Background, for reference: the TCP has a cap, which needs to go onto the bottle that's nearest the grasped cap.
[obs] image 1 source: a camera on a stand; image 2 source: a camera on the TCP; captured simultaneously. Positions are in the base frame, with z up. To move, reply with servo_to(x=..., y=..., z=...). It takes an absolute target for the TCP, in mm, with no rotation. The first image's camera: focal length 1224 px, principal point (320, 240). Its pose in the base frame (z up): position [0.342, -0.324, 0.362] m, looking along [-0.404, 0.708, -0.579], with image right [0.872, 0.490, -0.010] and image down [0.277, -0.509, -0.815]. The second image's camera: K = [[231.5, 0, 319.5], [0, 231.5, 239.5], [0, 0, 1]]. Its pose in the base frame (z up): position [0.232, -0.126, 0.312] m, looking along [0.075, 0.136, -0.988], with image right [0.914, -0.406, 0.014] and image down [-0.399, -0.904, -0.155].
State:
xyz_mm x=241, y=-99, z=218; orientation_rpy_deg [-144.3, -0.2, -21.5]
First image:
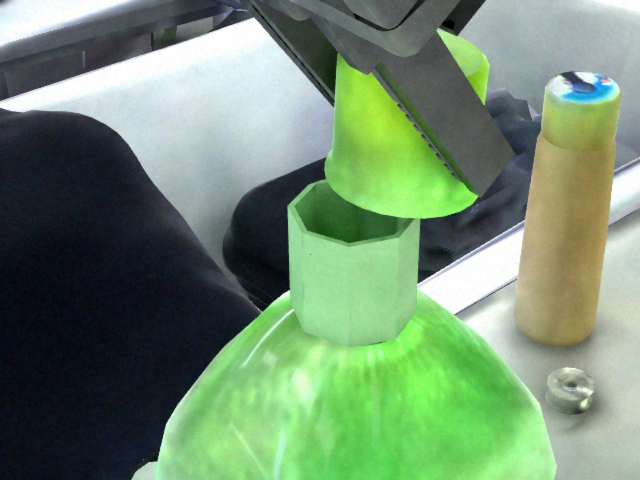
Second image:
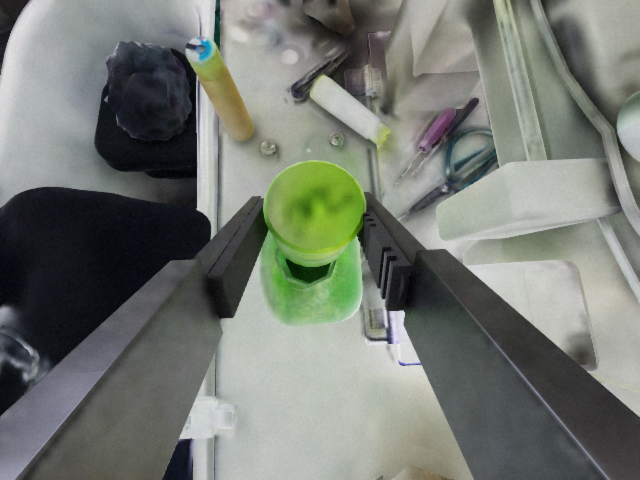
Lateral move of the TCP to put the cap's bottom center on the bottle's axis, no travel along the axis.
servo_to(x=233, y=-109, z=218)
